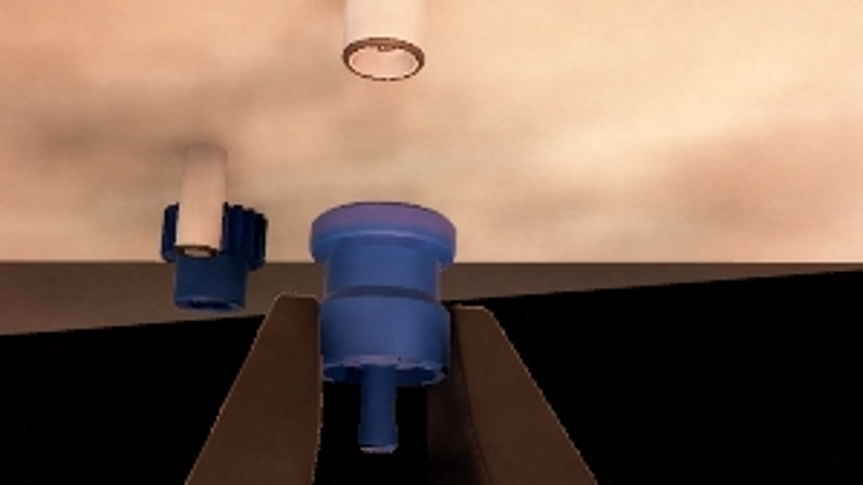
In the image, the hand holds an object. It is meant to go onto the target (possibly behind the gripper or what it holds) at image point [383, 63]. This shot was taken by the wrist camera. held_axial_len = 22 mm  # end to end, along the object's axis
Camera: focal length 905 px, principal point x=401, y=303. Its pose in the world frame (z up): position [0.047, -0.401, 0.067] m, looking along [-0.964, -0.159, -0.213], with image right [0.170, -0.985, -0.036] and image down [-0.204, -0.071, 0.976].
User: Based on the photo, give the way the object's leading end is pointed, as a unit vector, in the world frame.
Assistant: [-0.06, 0.00, -1.00]
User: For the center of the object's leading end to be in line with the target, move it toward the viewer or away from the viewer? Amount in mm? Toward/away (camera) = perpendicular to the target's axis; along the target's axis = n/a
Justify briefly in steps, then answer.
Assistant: Leading end at x=383, y=227, target at x=383, y=63
Gap along the axis ≈ 16.7 mm
Pushed straight on, it lands at x=390, y=71
Its miss has a component of 7.8 px away from the viewer
Scale that way ≈ 4.6 px/mm
Offset = 7.8 / 4.6 = 1.7 mm
Final answer: 1.7 mm toward
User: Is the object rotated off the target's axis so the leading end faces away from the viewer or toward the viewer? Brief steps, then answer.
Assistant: If it were straight, the object would be seen about 73° from end-on
It's seen about 69° from end-on
Its tail end leans 73 - 69 = 4° toward the viewer, so its leading end points away from the viewer
Final answer: Away
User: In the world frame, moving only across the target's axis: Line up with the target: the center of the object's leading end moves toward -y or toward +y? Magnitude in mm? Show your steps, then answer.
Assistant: Move to the right ≈ -0.7 mm, along [0.14, -0.99, 0.00]
Move away from the viewer ≈ -1.7 mm, along [-0.99, -0.14, 0.00]
y: -0.7 × -0.99 + -1.7 × -0.14 = 0.9 mm
Final answer: 0.9 mm +y
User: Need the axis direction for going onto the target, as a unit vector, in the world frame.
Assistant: [0.00, 0.00, -1.00]
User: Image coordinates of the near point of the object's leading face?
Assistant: x=385, y=199
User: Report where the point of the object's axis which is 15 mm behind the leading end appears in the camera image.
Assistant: x=379, y=377
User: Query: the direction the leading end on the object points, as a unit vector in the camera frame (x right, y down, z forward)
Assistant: [0.02, -0.96, 0.27]
